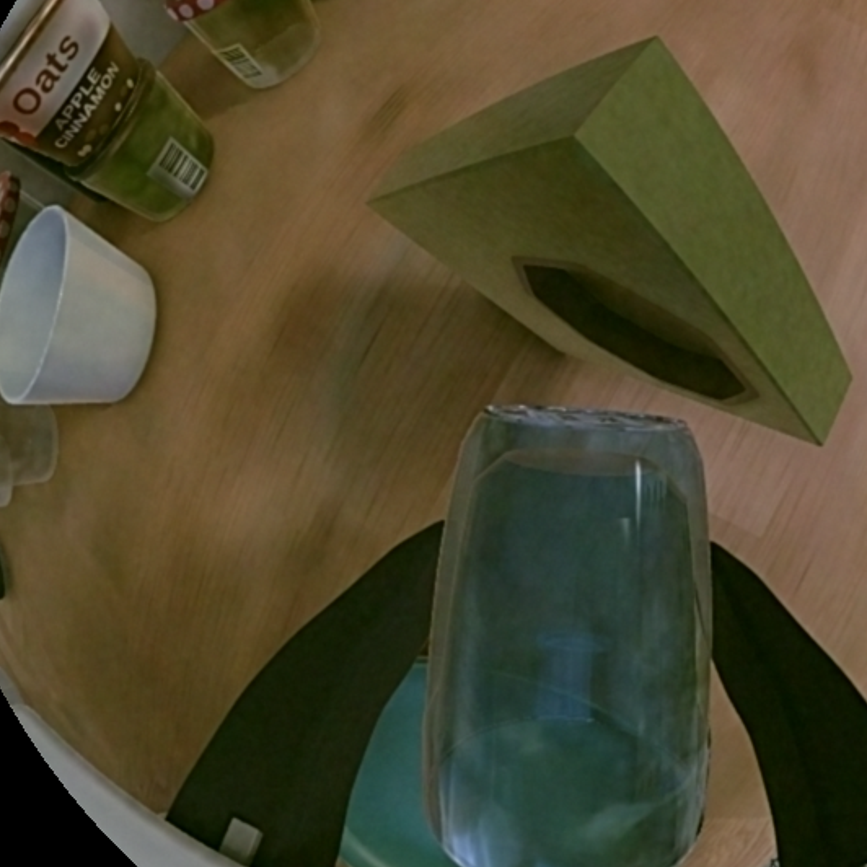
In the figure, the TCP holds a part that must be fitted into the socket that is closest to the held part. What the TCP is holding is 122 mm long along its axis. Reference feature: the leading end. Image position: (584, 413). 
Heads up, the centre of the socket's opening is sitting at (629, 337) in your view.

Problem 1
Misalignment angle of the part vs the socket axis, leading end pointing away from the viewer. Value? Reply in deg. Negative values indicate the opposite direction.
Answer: -7

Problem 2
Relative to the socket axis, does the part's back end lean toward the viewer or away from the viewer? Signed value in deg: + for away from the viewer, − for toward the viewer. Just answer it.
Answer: 7

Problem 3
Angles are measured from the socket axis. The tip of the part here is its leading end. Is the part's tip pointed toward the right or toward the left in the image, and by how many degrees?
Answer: Toward the left, 26°

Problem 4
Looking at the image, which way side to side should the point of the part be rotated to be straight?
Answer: Right

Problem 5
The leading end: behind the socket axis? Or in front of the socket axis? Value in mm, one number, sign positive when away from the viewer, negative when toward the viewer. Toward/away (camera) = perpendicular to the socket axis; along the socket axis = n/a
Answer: 1

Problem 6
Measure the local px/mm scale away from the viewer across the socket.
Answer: 1.0

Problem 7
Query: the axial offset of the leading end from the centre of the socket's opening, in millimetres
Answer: 21

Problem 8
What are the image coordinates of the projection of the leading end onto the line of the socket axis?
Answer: (585, 414)

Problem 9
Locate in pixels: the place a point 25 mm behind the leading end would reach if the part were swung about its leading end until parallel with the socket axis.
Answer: (530, 506)
